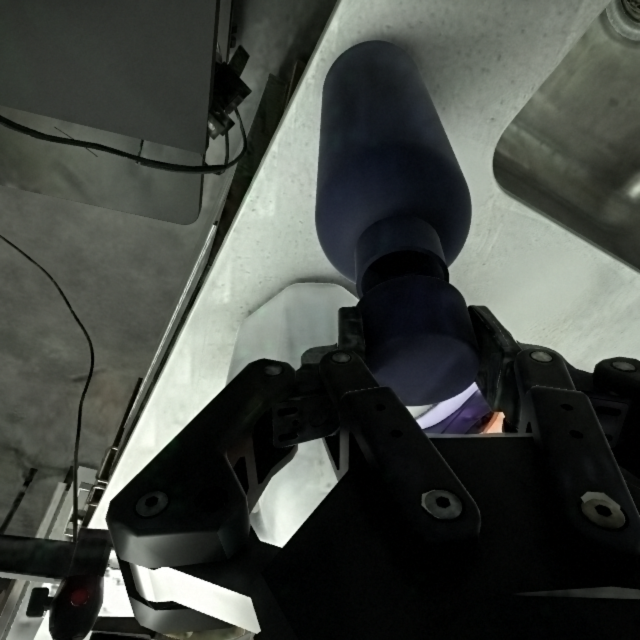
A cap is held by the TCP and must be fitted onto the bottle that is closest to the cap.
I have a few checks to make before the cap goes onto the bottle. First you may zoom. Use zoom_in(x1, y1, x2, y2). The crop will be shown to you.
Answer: zoom_in(300, 210, 510, 420)
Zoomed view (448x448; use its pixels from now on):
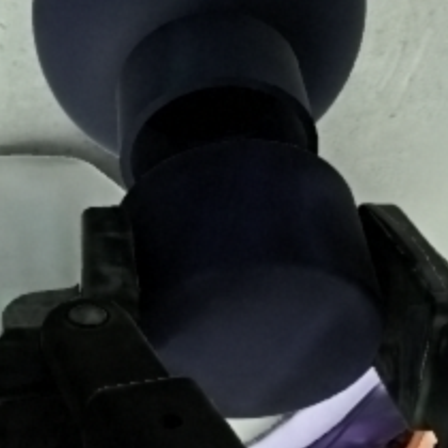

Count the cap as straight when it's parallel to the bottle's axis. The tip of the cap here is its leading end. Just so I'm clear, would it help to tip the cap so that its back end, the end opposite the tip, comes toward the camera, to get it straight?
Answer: Yes

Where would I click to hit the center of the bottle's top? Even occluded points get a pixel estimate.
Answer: [218, 157]

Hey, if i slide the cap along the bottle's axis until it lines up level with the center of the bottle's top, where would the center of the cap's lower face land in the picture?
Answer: [223, 173]

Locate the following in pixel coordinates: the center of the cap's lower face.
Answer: [231, 225]

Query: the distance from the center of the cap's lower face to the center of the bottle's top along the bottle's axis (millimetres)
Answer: 14 mm

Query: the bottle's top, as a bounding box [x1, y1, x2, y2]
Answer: [120, 76, 317, 228]

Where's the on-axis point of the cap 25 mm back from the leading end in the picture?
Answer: [250, 339]

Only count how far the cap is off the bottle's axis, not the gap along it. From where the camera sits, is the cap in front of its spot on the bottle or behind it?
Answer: behind

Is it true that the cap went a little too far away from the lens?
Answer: Yes

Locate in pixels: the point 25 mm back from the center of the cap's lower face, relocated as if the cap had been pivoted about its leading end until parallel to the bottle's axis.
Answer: [249, 333]

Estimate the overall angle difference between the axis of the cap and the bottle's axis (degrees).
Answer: 3°
